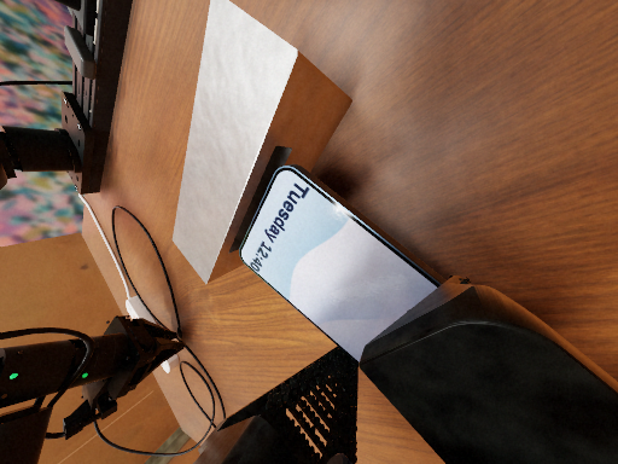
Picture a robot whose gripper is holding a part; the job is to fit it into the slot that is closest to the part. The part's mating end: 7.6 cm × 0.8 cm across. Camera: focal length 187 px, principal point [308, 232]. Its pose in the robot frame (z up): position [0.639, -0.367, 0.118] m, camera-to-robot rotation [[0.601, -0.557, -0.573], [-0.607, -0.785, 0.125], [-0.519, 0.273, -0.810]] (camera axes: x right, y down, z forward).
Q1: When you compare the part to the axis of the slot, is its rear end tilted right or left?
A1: Right

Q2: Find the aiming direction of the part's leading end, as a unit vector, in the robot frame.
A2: [-0.16, 0.97, 0.16]

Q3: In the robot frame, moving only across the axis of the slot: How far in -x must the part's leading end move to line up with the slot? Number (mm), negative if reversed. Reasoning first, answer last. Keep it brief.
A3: Move right ≈ 1.1 mm, along [0.74, 0.11, -0.66]
Move away from the camera ≈ 1.9 mm, along [-0.65, -0.10, -0.75]
x: 1.1 × 0.74 + 1.9 × -0.65 = -0.4 mm
Final answer: 0.4

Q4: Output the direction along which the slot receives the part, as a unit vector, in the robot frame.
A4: [-0.15, 0.99, 0.00]

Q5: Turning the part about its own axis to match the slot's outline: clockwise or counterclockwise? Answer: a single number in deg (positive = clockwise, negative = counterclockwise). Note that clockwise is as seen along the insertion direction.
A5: 0

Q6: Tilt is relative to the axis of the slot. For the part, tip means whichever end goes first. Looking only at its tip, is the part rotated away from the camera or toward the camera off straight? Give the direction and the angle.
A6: Toward the camera, 6°

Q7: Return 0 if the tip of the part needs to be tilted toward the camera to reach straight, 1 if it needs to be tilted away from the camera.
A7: 1

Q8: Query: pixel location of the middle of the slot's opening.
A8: [255, 208]

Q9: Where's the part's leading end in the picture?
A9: [258, 214]

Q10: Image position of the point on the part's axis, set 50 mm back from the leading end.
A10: [324, 269]

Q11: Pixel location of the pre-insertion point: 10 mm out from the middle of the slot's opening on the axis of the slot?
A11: [266, 220]

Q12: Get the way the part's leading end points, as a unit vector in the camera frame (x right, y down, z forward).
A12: [-0.77, -0.63, 0.09]

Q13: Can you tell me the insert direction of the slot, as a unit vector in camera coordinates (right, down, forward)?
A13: [-0.69, -0.69, 0.21]

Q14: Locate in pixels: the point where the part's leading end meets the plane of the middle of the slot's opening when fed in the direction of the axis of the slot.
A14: [253, 208]

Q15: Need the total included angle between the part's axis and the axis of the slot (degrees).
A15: 9°
